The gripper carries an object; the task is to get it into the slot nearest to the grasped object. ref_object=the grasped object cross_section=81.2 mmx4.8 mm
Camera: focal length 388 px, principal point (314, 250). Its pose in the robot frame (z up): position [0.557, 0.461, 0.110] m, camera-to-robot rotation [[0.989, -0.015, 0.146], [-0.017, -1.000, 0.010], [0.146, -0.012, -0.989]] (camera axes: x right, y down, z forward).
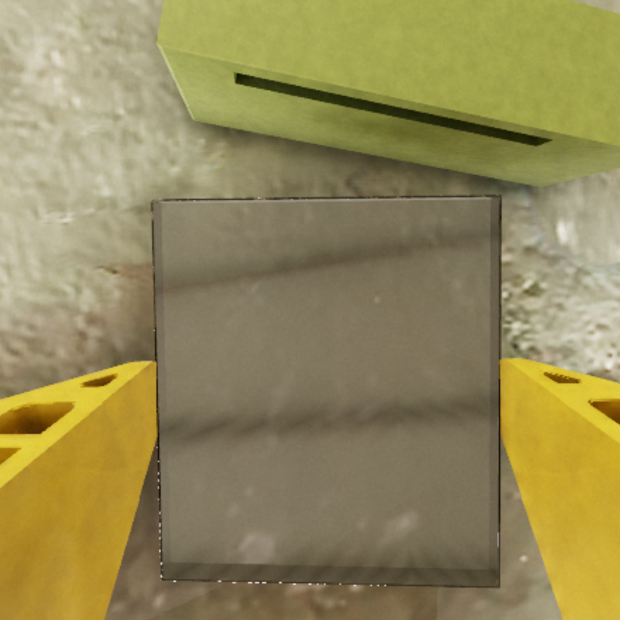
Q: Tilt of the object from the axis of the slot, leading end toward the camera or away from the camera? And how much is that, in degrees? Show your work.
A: If it were straight, the object would be seen about 80° from end-on
It's seen about 84° from end-on
Its tail end leans 84 - 80 = 4° away from the camera, so its leading end points toward the camera
=> Toward, 4°
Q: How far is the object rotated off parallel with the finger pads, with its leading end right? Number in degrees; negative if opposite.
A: 0
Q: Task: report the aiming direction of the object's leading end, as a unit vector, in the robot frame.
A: [0.00, 1.00, 0.04]
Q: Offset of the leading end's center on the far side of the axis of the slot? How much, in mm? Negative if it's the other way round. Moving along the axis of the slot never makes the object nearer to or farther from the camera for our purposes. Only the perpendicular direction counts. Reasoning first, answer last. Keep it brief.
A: Leading end at (325, 198), slot at (398, 112)
Gap along the axis ≈ 25.0 mm
Pushed straight in, it lands at (340, 95)
Its miss has a component of 10.7 px toward the camera
Scale that way ≈ 1.73 px/mm
Offset = 10.7 / 1.73 = 6.2 mm
=> -6.2
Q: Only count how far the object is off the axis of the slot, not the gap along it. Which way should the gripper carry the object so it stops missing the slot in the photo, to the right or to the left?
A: It should carry it to the right.
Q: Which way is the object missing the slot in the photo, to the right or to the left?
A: It's missing it to the left.
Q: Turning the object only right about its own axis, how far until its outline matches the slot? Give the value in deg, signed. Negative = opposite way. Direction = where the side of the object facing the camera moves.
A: 9
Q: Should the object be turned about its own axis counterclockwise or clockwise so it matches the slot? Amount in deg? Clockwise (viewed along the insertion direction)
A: Clockwise, 9°
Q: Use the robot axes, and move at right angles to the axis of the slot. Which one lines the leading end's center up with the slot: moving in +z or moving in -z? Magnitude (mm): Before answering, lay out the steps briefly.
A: Move right ≈ 14.9 mm, along [0.96, -0.16, 0.23]
Move away from the camera ≈ 6.2 mm, along [0.23, -0.04, -0.97]
z: 14.9 × 0.23 + 6.2 × -0.97 = -2.6 mm
=> -z, 2.6 mm
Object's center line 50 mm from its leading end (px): (327, 406)
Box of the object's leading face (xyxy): [151, 194, 501, 201]
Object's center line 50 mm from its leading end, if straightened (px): (294, 409)
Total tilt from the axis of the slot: 10°
